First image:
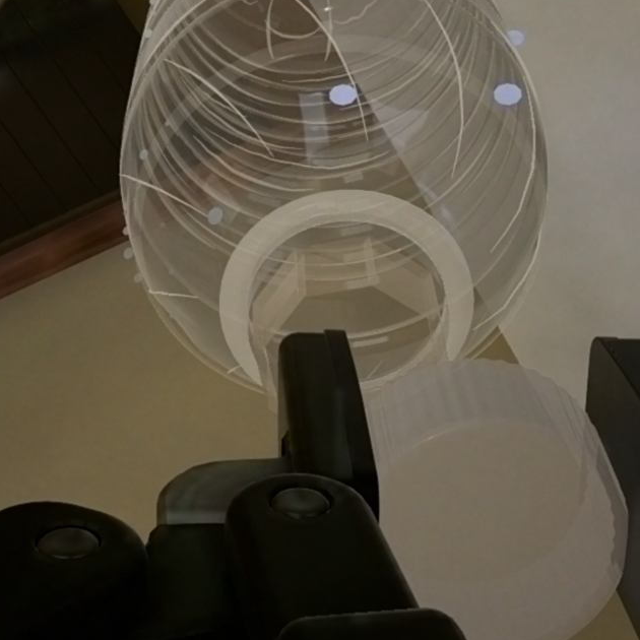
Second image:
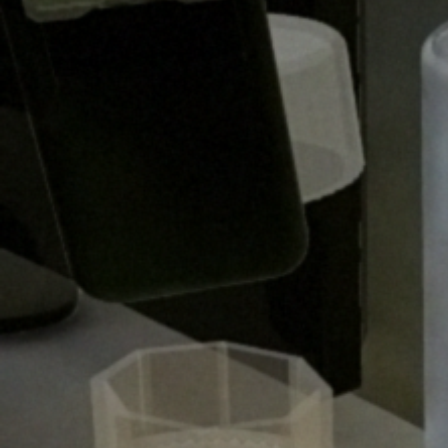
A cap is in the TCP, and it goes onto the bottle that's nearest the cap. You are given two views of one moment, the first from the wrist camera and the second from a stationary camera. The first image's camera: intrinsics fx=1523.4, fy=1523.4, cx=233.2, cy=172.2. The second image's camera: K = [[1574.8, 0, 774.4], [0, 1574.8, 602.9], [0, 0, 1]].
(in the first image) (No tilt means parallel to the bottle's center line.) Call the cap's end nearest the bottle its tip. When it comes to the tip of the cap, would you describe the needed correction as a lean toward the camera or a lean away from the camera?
Toward
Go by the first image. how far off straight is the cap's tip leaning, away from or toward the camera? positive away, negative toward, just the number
+7°
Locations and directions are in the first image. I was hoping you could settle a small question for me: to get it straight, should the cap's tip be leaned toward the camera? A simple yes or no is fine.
Yes
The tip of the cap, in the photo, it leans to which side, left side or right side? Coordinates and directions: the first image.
left
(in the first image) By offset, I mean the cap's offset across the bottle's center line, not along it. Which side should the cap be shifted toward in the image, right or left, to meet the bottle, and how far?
Left, 11.0 mm
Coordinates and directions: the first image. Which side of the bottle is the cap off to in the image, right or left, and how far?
Right, 11.0 mm
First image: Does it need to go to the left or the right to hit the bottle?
left
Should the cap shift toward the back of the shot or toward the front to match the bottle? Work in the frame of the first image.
Toward the front
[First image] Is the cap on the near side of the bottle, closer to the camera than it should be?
No
